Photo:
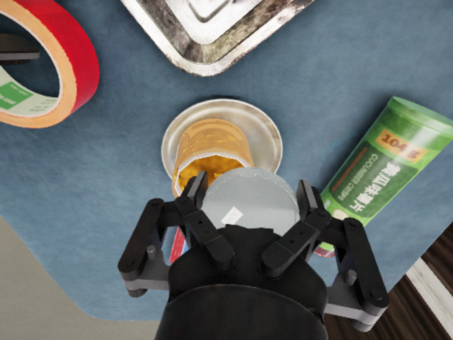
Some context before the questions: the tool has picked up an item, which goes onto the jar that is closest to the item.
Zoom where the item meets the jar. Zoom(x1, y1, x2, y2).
zoom(70, 50, 330, 310)
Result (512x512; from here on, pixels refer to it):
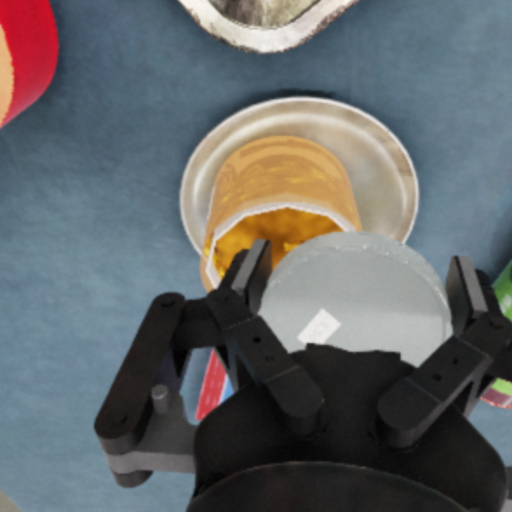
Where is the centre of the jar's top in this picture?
[286, 270]
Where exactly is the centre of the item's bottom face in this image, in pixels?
[353, 315]
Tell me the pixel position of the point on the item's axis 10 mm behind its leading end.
[352, 328]
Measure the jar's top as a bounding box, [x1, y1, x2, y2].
[207, 206, 363, 323]
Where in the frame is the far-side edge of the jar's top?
[294, 323]
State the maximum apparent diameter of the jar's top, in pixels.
157
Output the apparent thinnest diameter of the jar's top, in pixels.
117
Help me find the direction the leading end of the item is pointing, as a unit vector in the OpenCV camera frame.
[0.12, -0.40, 0.91]
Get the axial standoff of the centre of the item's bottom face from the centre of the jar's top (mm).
25.0
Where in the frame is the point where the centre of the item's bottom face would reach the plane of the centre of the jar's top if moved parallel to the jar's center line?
[346, 278]
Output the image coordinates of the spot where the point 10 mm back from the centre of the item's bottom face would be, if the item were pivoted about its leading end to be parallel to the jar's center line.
[356, 332]
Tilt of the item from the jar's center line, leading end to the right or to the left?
right
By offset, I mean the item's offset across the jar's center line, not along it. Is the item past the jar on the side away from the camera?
Yes
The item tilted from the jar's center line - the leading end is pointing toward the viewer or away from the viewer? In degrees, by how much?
15 degrees away
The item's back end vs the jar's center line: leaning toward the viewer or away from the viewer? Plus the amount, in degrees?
15 degrees toward
